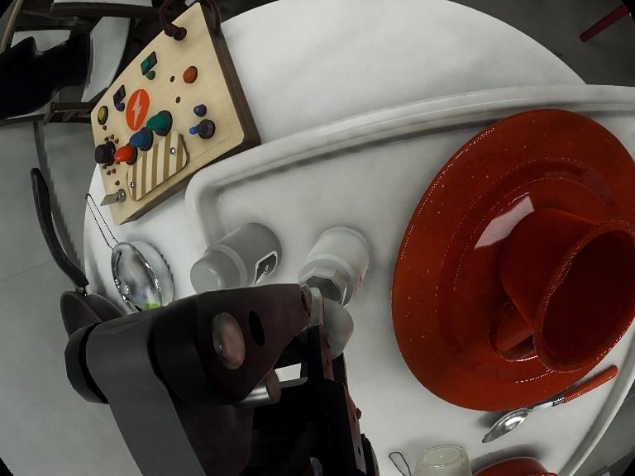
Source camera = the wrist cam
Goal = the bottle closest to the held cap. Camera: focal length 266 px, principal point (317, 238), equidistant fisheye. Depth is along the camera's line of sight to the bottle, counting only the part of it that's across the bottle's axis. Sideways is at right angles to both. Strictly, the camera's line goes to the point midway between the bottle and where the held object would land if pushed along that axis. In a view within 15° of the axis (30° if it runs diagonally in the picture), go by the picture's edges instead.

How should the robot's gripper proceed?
Tilt the held cap's rear end 6° to the near side, pivoting on its leading end. Shift the held cap 7.9 mm left and 8.0 mm to the near side. Then push it straight on.

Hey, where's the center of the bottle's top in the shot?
(319, 295)

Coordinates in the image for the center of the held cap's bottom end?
(322, 323)

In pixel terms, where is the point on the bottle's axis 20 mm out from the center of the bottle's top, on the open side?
(308, 315)

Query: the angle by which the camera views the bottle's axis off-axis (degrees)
32°

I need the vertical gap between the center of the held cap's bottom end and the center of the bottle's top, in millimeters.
9.6 mm

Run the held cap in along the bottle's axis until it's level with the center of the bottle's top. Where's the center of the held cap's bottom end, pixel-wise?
(327, 313)
